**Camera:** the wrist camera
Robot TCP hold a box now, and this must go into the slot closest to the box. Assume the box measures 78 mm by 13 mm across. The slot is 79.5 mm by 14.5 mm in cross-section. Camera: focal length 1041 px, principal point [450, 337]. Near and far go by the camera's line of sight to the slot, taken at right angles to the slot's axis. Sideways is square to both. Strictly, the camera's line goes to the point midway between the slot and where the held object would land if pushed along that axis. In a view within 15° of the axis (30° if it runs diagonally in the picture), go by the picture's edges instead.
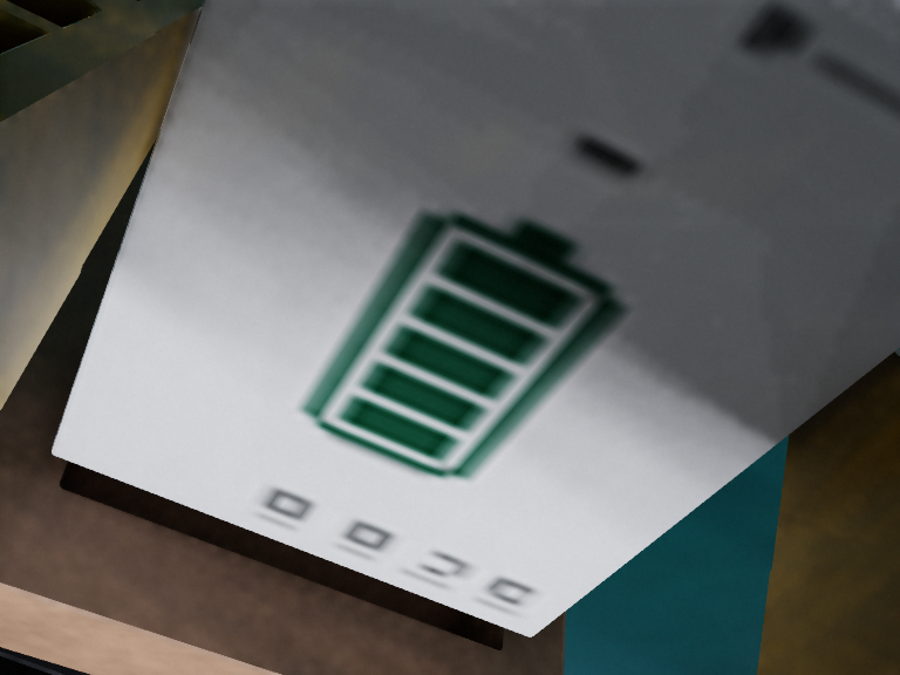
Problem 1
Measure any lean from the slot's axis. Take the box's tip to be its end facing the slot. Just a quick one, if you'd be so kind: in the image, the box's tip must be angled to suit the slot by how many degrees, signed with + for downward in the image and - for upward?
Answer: -9°
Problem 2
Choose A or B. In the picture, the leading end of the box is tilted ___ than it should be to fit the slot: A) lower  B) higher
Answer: A
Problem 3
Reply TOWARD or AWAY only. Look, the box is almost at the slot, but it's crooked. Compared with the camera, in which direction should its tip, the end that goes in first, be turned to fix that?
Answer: TOWARD
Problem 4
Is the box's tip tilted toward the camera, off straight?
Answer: No.
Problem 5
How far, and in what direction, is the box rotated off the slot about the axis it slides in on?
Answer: 5 degrees clockwise
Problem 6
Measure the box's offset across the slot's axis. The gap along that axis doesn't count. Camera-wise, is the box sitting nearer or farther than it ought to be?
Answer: nearer
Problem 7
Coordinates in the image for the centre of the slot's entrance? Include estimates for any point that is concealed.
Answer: [308, 536]
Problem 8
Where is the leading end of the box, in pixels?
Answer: [313, 517]
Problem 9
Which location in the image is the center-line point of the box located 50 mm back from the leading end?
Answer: [457, 324]
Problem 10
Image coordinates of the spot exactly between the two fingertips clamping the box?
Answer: [537, 217]
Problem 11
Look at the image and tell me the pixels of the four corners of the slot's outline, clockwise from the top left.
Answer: [89, 405], [507, 575], [502, 651], [57, 487]
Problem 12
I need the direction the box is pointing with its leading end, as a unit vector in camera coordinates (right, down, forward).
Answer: [-0.44, 0.58, 0.69]
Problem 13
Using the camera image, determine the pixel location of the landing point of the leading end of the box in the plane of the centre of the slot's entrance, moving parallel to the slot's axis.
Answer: [283, 540]
